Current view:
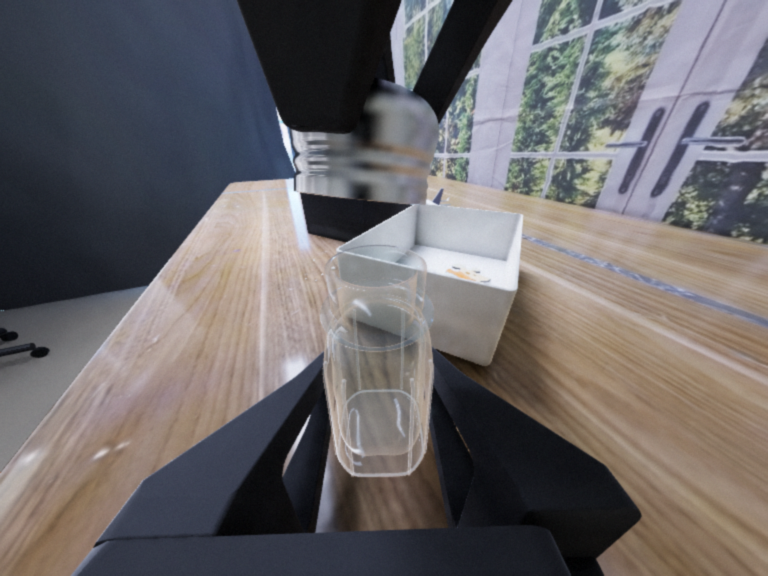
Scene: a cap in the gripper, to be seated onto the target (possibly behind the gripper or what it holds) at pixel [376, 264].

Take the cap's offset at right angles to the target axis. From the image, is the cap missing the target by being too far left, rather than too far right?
Yes
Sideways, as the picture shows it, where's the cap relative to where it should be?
Too far left
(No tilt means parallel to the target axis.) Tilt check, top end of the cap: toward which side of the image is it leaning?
Right
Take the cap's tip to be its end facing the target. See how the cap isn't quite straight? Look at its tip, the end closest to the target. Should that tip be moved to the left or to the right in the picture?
Right
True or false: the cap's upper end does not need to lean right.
true
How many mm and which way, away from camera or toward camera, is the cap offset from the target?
2.5 mm away from the camera.
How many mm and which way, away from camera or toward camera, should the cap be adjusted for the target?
2.5 mm toward the camera.
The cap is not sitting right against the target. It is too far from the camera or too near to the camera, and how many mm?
Too far from the camera, by 2.5 mm.
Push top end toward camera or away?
toward
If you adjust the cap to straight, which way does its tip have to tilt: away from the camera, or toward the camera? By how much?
Away from the camera, 11 degrees
